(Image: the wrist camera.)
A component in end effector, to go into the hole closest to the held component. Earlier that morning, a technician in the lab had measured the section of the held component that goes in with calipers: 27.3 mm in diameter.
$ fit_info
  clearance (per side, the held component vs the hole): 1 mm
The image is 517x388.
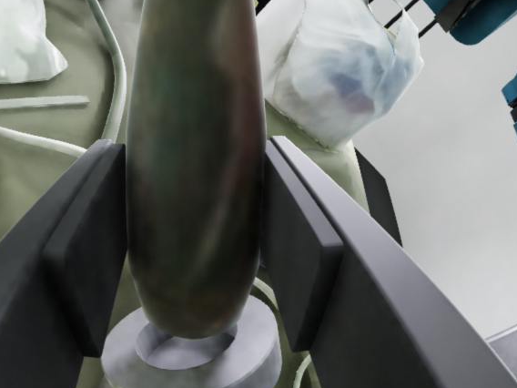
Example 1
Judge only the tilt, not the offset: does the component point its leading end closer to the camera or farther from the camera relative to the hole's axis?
Farther
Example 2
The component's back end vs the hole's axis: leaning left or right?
Right
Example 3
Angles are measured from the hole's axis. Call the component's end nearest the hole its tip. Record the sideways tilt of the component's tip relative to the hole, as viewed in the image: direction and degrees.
Left, 13.1°
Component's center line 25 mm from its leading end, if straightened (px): [169, 247]
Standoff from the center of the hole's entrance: 2.5 mm
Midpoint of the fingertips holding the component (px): [192, 185]
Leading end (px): [192, 326]
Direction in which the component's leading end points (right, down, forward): [-0.03, 0.99, 0.14]
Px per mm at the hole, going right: 3.5
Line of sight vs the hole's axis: 53.4°
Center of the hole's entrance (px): [185, 333]
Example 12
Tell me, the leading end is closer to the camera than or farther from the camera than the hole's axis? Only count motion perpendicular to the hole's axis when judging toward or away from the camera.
Closer
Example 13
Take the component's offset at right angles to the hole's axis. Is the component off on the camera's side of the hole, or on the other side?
the camera's side
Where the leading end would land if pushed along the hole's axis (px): [194, 333]
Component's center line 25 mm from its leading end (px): [193, 247]
